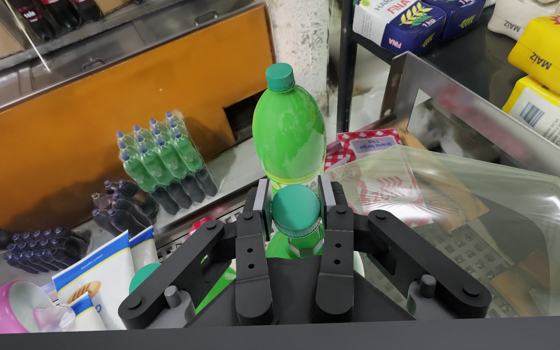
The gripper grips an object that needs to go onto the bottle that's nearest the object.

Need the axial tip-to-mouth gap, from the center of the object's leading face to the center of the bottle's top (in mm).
26.6
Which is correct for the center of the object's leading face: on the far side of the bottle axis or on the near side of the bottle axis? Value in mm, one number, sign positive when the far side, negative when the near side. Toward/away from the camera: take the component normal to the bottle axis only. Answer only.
+1.8
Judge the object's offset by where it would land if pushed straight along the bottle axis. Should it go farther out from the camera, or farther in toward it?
Farther in toward the camera, 1.8 mm.
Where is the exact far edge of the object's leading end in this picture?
(293, 192)
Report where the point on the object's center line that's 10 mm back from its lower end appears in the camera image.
(295, 209)
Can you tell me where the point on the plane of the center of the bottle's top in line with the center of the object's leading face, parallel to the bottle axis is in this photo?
(300, 232)
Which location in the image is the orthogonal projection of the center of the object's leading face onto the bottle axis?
(301, 216)
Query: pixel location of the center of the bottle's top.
(304, 233)
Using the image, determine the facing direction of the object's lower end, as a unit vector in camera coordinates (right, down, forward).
[0.11, 0.44, 0.89]
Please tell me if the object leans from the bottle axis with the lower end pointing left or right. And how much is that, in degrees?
0°
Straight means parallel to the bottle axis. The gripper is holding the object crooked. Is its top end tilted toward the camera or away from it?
toward
